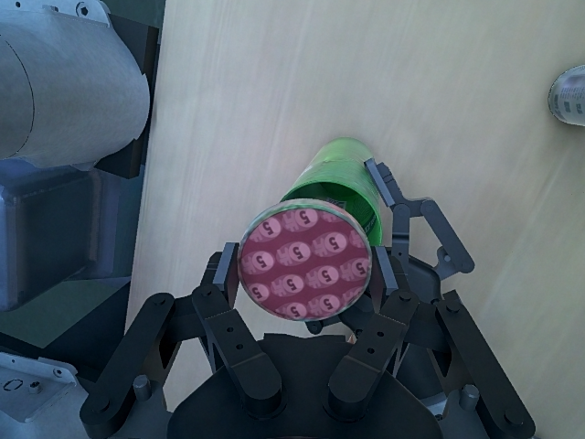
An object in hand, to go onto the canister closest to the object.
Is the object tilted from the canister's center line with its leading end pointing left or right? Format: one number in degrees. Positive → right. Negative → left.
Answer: -11
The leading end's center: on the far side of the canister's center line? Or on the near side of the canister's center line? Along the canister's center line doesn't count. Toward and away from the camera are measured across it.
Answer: Far side
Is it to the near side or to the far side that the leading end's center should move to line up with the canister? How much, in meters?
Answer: 0.008 m to the near side
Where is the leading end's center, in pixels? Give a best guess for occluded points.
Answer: [304, 259]
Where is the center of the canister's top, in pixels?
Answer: [324, 234]
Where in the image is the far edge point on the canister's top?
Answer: [307, 281]
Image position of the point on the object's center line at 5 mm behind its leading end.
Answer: [304, 264]
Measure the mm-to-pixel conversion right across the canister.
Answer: 1.7
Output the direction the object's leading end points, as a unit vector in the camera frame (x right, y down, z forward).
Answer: [0.02, -0.41, 0.91]
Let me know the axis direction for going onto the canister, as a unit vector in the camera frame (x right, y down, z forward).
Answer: [0.19, -0.31, 0.93]
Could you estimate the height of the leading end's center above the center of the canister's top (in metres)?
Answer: 0.026
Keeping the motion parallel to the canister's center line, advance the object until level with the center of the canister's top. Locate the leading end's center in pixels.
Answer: [311, 242]
